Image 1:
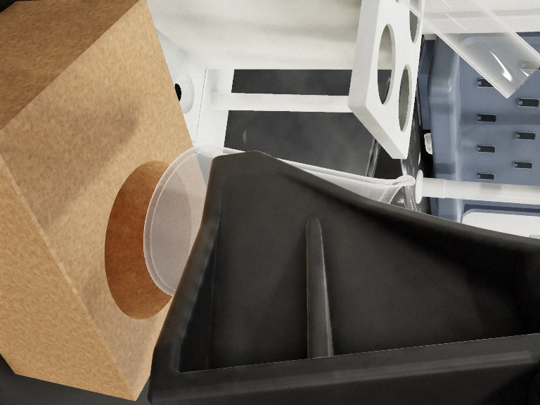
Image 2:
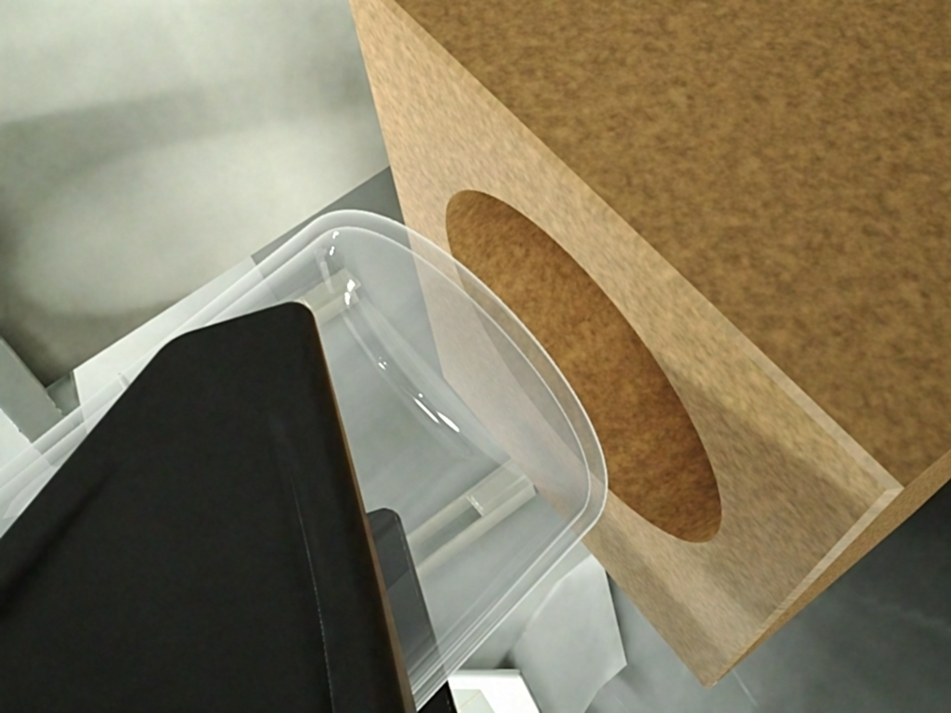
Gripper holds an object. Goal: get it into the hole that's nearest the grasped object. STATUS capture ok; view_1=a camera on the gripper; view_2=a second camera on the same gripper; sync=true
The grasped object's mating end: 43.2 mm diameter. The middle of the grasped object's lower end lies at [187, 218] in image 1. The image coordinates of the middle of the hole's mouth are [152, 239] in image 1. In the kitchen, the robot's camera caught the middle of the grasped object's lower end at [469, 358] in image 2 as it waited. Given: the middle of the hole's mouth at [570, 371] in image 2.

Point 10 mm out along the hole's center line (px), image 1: [184, 243]
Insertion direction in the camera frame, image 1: [-0.93, -0.08, 0.36]
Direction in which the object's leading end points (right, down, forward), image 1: [-0.88, -0.21, 0.43]
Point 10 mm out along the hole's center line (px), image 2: [495, 427]
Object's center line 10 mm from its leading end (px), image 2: [401, 420]
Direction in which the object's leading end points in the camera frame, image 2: [0.70, -0.64, 0.32]
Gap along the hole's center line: 7.1 mm
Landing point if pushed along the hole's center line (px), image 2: [520, 322]
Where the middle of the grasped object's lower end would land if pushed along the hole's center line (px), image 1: [165, 216]
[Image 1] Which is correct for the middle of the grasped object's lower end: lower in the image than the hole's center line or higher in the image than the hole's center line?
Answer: Higher
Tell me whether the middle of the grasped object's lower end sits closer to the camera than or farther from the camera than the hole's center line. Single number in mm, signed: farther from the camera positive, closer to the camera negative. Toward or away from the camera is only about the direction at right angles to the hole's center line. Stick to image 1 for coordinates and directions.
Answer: +5.0
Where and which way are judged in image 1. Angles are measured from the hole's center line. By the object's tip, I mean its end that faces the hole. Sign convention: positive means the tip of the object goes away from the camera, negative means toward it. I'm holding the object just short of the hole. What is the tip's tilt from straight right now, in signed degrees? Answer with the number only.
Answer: 4
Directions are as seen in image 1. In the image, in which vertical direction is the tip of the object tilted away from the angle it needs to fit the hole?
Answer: Up
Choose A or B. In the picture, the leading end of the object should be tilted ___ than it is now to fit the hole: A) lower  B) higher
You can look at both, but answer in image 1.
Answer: A
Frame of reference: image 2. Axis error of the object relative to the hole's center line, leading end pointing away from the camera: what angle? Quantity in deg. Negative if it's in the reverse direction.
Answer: +6
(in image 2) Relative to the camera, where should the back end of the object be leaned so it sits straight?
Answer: Away from the camera
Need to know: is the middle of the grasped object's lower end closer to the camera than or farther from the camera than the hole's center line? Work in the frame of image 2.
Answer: Farther
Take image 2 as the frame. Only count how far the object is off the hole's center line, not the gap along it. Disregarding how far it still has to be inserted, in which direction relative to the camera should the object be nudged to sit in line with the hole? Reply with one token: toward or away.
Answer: toward
